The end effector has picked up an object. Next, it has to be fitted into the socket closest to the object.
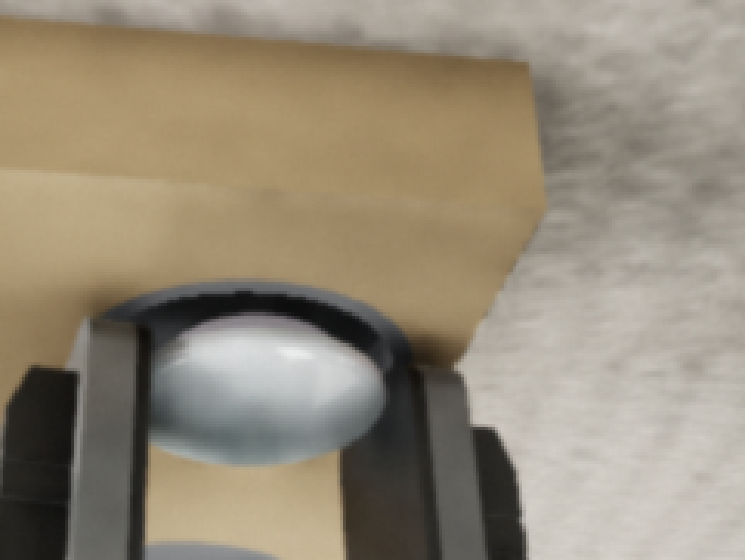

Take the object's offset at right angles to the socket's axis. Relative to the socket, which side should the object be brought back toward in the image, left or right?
Left
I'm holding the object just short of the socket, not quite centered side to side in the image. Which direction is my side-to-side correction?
Leftward.
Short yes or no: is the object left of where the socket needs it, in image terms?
No
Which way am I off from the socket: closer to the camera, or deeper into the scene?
Closer to the camera.
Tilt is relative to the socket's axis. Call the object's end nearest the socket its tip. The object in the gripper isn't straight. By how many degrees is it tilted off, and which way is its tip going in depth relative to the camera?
1.9°, tip away from the camera
